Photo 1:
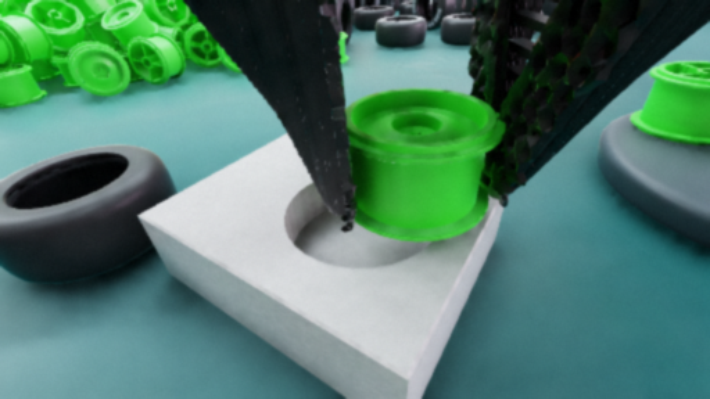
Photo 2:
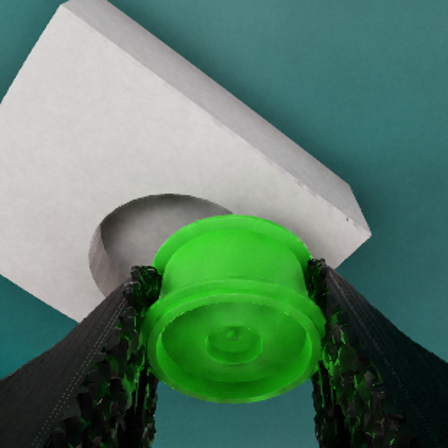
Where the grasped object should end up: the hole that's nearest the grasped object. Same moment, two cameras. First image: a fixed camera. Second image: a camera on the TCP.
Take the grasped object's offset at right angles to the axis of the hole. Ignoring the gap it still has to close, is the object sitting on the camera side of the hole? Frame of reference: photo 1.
No

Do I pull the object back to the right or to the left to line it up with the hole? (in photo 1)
left

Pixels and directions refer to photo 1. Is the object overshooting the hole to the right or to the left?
right

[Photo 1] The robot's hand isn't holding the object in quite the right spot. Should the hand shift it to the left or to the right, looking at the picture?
It should shift it to the left.
